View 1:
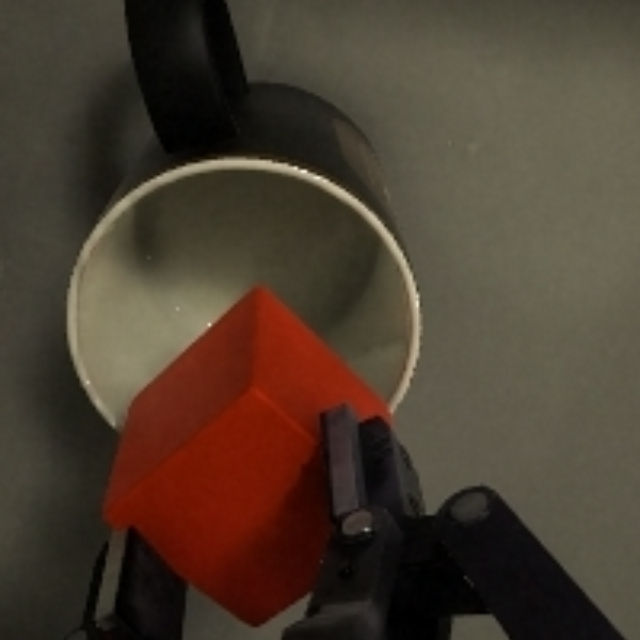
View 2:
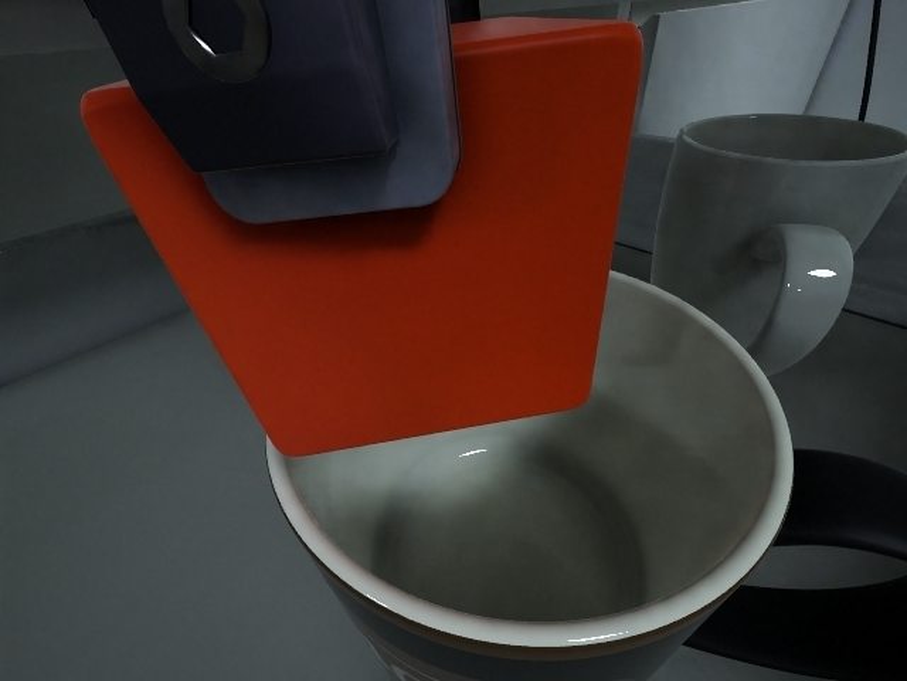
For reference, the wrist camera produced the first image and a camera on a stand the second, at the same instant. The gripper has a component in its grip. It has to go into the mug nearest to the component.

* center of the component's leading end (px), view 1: (259, 403)
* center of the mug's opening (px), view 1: (241, 341)
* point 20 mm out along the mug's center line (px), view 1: (235, 379)
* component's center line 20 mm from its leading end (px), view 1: (258, 446)
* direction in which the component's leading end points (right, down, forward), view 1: [0.04, -0.62, 0.79]
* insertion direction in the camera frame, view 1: [0.07, -0.59, 0.80]
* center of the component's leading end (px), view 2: (424, 341)
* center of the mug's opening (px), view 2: (509, 364)
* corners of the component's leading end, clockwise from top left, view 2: (316, 296), (513, 265), (590, 409), (278, 464)
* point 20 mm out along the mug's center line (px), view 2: (512, 273)
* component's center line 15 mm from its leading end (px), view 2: (412, 276)
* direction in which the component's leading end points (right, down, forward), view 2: [0.10, 0.77, 0.63]
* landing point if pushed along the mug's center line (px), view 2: (425, 347)
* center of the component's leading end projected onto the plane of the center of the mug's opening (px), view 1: (260, 400)

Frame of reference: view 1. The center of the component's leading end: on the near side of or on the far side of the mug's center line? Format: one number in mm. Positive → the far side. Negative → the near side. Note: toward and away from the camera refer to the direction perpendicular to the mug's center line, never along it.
16

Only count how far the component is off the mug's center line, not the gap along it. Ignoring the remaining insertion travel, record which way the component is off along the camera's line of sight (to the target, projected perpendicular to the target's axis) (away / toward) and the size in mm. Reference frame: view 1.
Away, 16 mm

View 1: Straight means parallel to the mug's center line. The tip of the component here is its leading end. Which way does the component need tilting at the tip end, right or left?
Right

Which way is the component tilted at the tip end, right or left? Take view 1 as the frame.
Left

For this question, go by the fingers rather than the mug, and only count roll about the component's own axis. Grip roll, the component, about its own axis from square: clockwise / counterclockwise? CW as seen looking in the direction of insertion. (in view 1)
counterclockwise

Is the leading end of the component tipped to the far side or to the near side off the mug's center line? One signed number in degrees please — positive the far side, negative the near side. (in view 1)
-1.5

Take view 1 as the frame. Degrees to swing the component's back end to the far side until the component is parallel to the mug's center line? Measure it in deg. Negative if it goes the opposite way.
-1.5
